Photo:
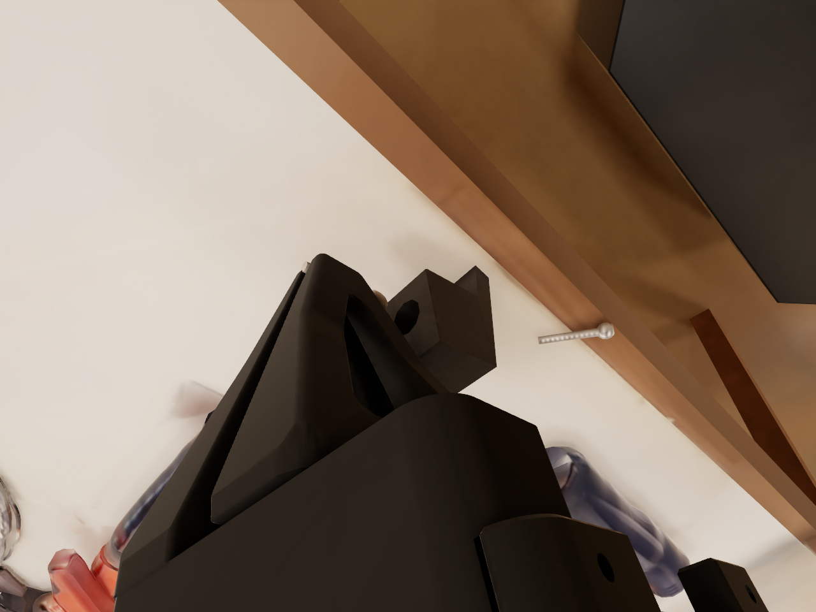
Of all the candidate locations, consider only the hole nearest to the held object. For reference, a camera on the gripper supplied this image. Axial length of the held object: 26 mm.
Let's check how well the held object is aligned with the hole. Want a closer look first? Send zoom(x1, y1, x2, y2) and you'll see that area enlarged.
zoom(350, 260, 450, 360)
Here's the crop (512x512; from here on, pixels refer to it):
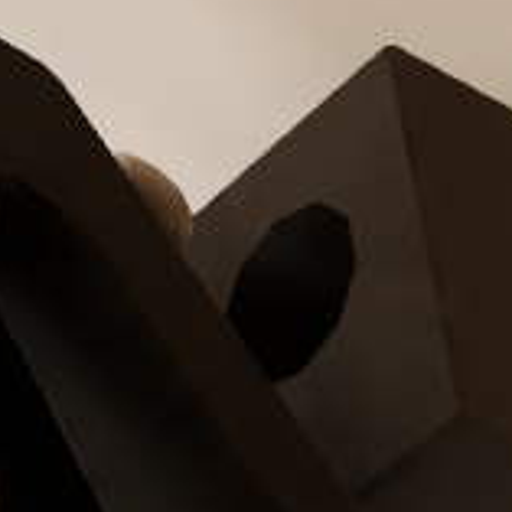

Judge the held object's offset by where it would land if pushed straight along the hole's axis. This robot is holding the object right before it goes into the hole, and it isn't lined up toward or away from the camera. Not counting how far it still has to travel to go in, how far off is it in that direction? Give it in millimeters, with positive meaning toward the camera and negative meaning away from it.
-2.9 mm

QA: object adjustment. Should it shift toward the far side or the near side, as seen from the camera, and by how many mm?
Near side, 2.9 mm
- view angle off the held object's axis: 59°
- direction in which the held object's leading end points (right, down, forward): [0.75, 0.38, 0.55]
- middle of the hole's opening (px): [287, 294]
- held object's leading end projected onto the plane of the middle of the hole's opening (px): [263, 280]
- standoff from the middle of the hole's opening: 6.7 mm

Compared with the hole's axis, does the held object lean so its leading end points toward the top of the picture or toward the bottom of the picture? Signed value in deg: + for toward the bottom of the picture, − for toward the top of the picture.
1
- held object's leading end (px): [171, 237]
